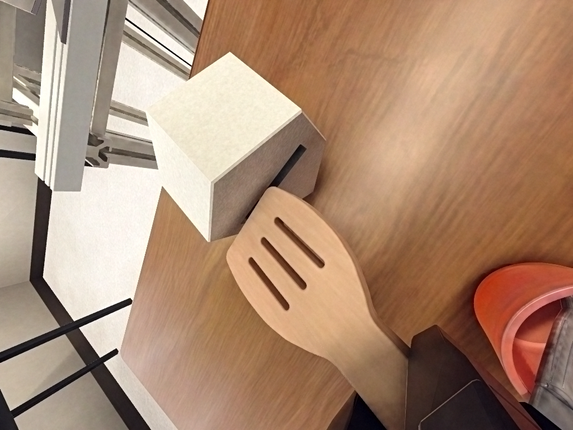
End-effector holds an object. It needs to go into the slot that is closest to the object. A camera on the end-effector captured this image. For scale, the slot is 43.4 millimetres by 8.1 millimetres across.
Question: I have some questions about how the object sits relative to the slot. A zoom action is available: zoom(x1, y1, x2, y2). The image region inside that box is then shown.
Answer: zoom(190, 80, 510, 400)
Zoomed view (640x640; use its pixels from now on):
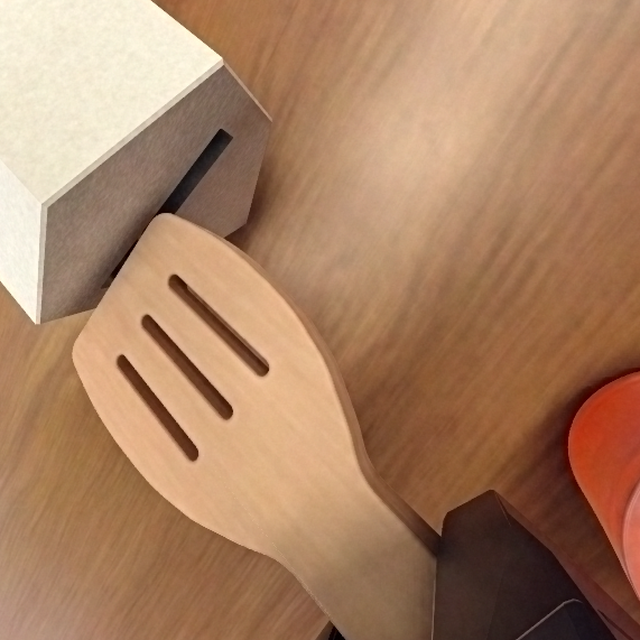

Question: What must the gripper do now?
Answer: Swing the object's back end 16.4° away from the camera, pivoting on its leading end. Roll it 3.8° counterclockwise, as seen from its back end. Move the object 16.4 mm right. Then guide it straight in.

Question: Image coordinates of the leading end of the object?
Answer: [122, 284]

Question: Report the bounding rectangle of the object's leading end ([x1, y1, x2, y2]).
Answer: [67, 208, 178, 348]

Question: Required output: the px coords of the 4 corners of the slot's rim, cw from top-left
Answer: [220, 127], [233, 137], [119, 284], [99, 289]

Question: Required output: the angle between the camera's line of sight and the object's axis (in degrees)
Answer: 54.3

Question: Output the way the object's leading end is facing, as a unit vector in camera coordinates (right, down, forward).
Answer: [-0.64, -0.59, 0.50]

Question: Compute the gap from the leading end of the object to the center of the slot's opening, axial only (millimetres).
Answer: 4.7

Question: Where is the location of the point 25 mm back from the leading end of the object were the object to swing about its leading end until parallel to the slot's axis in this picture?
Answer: [203, 373]

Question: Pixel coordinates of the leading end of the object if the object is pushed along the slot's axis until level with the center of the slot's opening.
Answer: [108, 268]
